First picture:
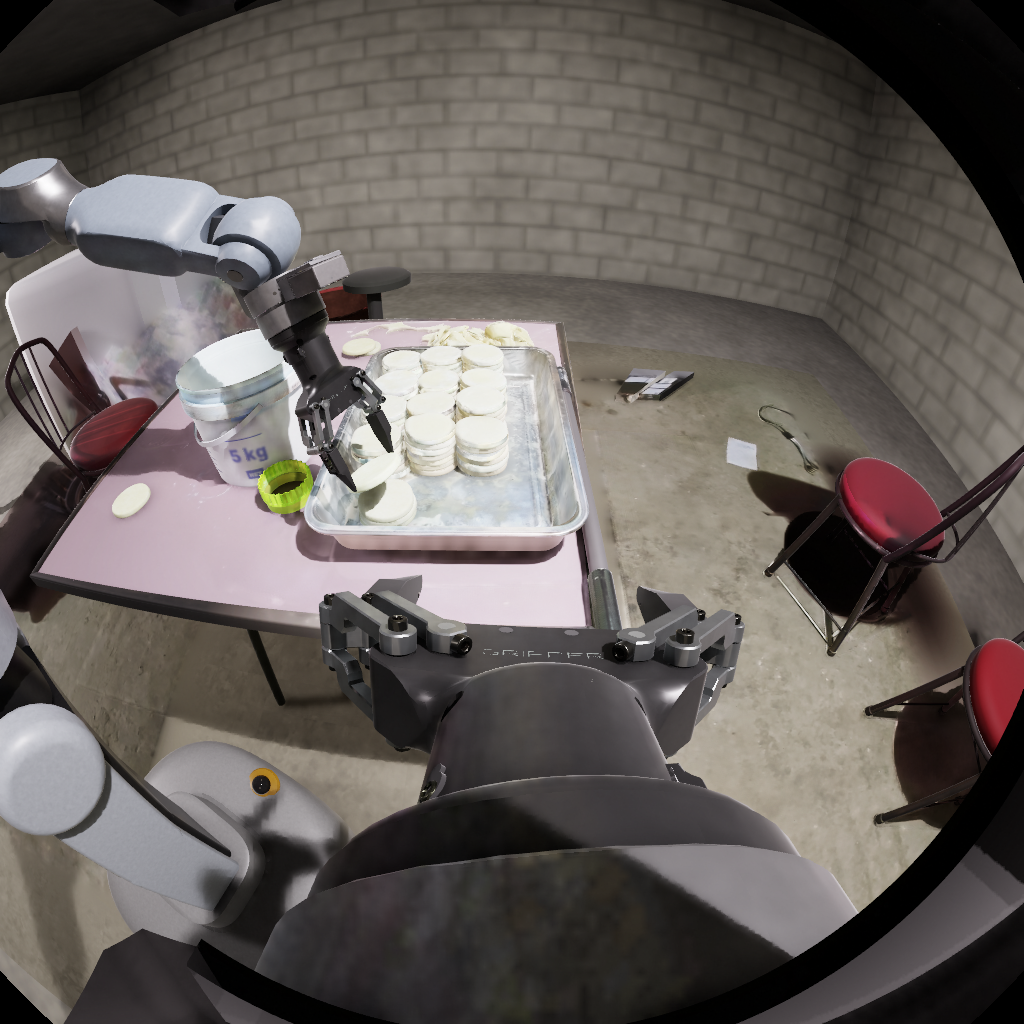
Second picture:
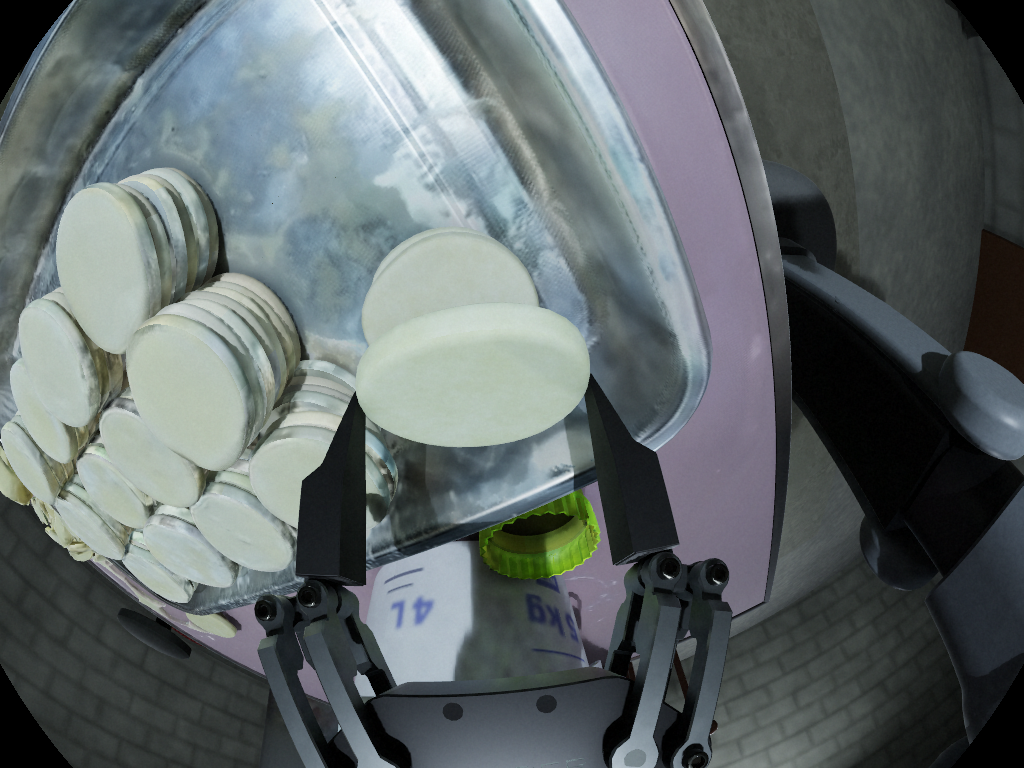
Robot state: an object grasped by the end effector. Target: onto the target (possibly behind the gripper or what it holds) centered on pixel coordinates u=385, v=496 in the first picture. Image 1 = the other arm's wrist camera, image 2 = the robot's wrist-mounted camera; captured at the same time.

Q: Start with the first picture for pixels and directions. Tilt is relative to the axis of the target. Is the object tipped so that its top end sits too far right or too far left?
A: left

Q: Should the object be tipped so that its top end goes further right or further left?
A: right
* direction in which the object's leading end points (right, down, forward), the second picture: [-0.10, -0.86, 0.50]
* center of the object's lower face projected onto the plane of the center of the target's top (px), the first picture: (380, 500)
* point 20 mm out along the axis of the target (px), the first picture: (383, 484)
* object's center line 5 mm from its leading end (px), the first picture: (373, 472)

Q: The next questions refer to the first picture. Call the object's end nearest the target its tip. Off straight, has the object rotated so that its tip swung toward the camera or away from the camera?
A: Toward the camera

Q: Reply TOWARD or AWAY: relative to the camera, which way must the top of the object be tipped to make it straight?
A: TOWARD

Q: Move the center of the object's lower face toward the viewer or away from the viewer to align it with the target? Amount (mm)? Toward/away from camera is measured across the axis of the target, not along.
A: 6.5 mm away
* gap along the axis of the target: 41.1 mm
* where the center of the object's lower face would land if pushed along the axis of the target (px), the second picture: (473, 326)
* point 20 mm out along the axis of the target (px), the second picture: (446, 348)
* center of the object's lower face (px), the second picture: (474, 378)
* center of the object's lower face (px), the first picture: (375, 475)
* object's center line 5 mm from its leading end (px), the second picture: (475, 391)
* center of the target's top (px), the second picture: (449, 326)

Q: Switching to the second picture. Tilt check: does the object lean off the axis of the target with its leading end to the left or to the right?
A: left

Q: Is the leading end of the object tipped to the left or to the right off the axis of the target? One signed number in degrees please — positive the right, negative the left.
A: -4
